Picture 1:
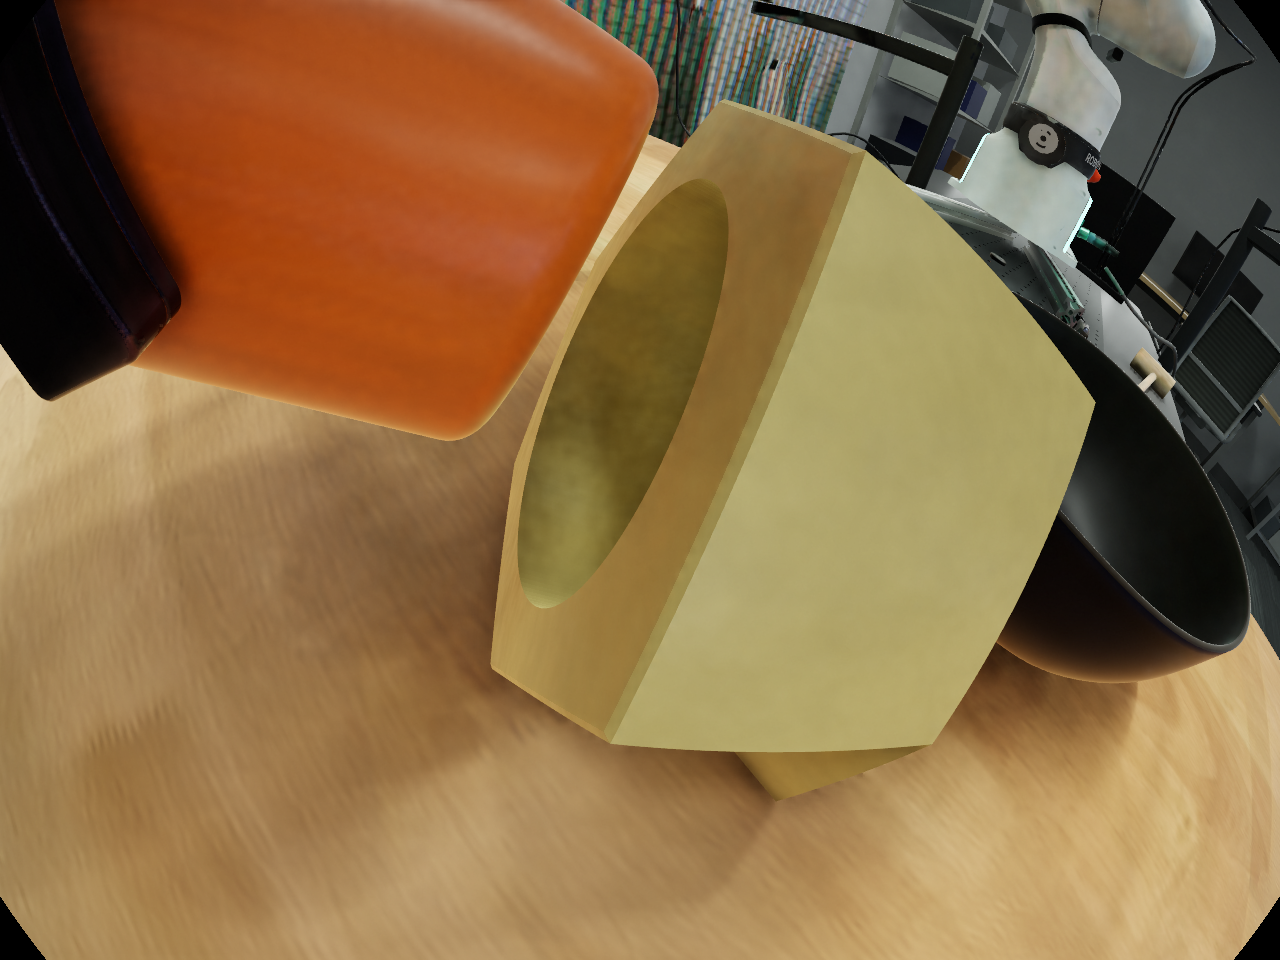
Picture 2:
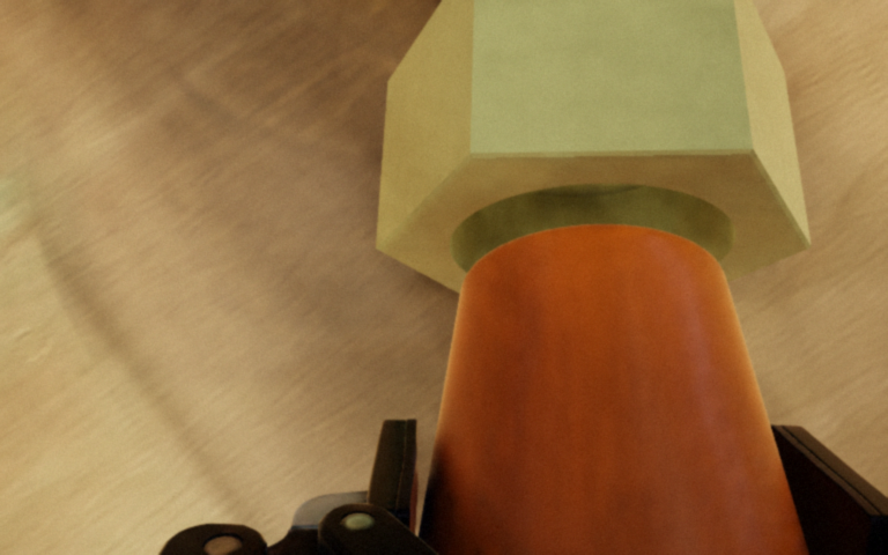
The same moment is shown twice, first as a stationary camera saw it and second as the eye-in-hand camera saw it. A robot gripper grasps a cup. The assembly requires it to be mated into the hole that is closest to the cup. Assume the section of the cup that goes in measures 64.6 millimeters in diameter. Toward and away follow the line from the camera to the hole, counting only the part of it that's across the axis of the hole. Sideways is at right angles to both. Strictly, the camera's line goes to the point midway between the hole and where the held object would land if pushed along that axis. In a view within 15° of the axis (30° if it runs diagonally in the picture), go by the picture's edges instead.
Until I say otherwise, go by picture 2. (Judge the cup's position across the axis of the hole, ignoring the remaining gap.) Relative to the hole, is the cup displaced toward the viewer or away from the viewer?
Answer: Toward the viewer

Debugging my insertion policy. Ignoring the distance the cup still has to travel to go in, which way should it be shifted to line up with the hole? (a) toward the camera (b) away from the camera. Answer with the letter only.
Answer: b

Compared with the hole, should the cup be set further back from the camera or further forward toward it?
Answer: Further back

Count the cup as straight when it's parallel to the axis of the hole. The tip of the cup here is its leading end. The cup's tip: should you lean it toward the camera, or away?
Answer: toward

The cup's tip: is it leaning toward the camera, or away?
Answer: away
